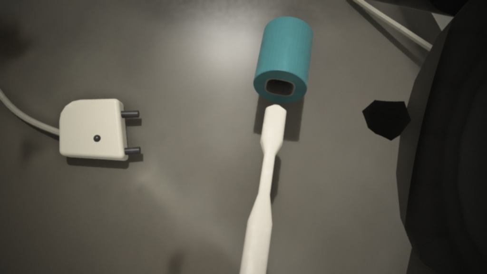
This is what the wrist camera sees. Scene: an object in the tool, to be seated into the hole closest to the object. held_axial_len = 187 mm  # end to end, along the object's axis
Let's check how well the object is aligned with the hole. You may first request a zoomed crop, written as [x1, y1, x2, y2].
[230, 70, 350, 190]
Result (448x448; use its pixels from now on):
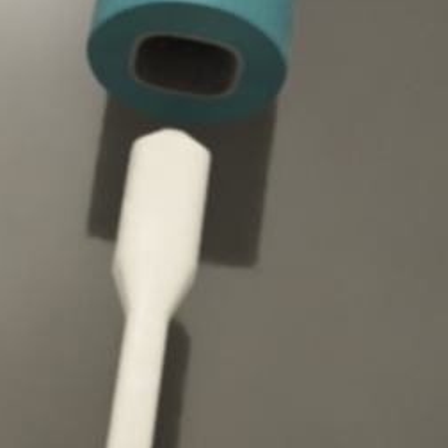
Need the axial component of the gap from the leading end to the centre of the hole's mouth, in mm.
10 mm
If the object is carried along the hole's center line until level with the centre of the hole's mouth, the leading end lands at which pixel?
(181, 85)
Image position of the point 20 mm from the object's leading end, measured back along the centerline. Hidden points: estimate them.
(157, 246)
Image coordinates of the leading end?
(172, 137)
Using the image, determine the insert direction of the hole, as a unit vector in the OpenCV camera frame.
[0.17, -0.86, 0.48]
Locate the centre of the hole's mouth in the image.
(185, 66)
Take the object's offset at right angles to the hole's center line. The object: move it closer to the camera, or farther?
Closer
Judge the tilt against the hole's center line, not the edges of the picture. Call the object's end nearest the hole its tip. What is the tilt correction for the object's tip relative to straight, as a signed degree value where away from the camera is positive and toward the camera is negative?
-3°
